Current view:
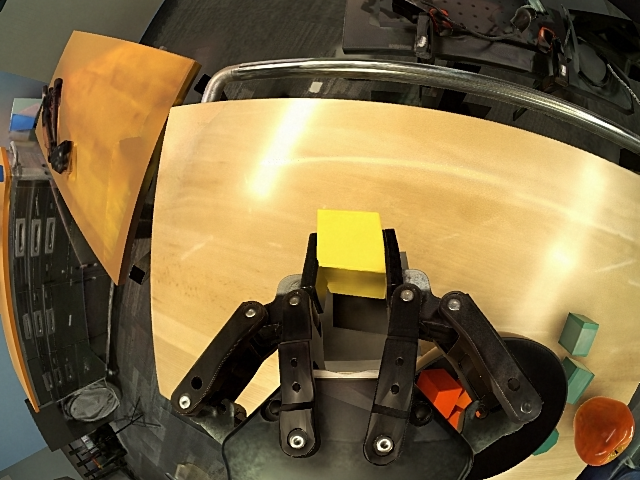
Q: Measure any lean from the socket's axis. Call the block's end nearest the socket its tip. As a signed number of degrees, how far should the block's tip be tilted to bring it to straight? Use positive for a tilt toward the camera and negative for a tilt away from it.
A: +8°
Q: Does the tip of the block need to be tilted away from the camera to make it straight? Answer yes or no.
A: no
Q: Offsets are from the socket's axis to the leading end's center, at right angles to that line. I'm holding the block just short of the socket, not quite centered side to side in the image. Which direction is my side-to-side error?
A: Leftward.
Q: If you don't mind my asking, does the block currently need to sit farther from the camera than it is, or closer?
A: closer
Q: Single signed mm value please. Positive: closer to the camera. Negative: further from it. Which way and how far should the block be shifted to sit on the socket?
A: 19.0
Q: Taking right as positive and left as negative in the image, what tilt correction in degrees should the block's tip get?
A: -5°
